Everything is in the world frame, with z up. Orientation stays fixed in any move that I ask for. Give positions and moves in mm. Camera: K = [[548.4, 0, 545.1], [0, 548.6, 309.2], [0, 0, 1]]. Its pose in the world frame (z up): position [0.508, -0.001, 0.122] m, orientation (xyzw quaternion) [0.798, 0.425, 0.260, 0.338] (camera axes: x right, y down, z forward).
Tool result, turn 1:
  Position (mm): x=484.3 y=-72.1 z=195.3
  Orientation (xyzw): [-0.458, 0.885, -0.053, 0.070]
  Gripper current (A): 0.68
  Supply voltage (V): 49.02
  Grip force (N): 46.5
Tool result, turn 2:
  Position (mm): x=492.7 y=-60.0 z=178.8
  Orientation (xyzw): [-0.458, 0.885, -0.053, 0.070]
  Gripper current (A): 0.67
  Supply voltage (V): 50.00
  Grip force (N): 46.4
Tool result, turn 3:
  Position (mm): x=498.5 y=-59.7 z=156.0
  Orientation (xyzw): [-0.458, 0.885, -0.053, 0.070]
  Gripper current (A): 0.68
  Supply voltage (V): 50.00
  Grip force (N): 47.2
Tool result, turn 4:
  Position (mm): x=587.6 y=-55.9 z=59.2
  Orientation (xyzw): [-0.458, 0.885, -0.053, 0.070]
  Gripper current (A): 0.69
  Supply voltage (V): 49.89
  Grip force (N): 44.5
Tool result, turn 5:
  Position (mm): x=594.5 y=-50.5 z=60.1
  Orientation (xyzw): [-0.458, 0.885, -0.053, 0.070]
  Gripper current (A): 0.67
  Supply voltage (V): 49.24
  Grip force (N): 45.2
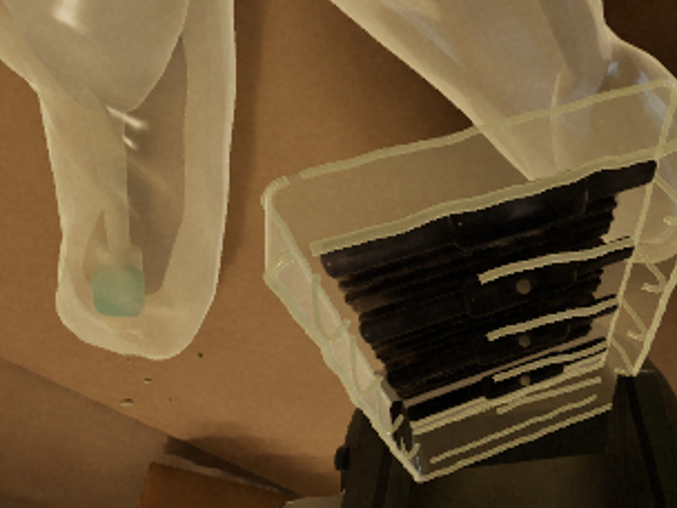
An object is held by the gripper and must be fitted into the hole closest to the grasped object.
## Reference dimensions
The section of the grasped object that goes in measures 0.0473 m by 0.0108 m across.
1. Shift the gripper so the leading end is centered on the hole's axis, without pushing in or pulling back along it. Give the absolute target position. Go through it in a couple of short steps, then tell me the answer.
Now at x=594.5 y=-50.5 z=60.1
Move by x=-0.1 y=-0.2 z=-0.1
x: 594.5 - 0.1 = 594.4
y: -50.5 - 0.2 = -50.7
z: 60.1 - 0.1 = 60.0
Answer: x=594.4 y=-50.7 z=60.0
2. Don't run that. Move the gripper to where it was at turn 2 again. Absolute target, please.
x=492.7 y=-60.0 z=178.8
